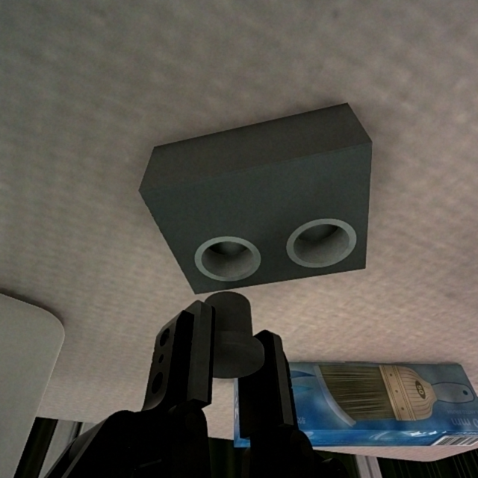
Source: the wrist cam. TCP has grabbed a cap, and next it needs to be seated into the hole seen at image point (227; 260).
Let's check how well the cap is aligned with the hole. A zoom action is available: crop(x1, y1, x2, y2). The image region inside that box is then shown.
crop(140, 220, 320, 400)
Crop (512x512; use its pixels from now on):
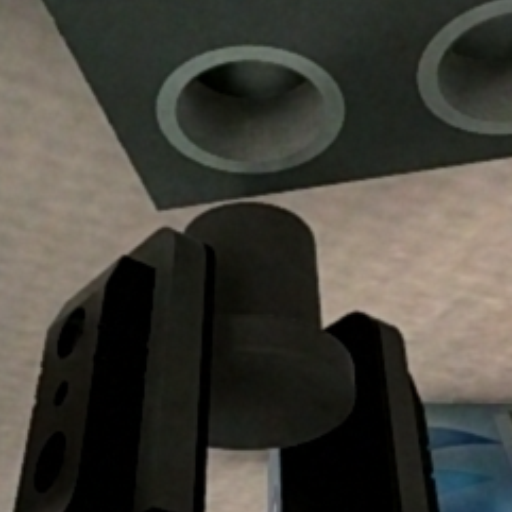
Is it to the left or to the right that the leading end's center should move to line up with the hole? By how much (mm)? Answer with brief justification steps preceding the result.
Leading end at [248, 238], hole at [250, 113]
Gap along the axis ≈ 12.4 mm
Pushed straight in, it lands at [249, 176]
Its miss has a component of 0.2 px to the left
Scale that way ≈ 6.17 px/mm
Offset = 0.2 / 6.17 = 0.0 mm
Answer: 0.0 mm
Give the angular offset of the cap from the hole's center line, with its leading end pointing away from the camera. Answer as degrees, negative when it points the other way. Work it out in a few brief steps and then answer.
Leading end at [248, 238]
20 mm back along its center line: [246, 355]
If it were straight, that would be at [246, 355]
The difference has a component of 0.0 px further from the camera
At about 3.46 px/mm, that's 0.0 / 3.46 = 0.0 mm
Its back end leans asin(0.0 / 20) = 0° that way
Answer: 0
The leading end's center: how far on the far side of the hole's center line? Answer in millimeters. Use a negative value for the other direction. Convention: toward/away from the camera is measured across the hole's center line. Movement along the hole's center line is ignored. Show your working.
Leading end at [248, 238], hole at [250, 113]
Gap along the axis ≈ 12.4 mm
Pushed straight in, it lands at [249, 176]
Its miss has a component of 62.3 px further from the camera
Scale that way ≈ 4.01 px/mm
Offset = 62.3 / 4.01 = 15.5 mm
Answer: 15.5
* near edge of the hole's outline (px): [251, 59]
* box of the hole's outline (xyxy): [174, 60, 325, 162]
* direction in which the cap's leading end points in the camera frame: [-0.01, -0.69, 0.72]
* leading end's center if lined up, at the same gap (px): [249, 176]
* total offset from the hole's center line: 15.5 mm
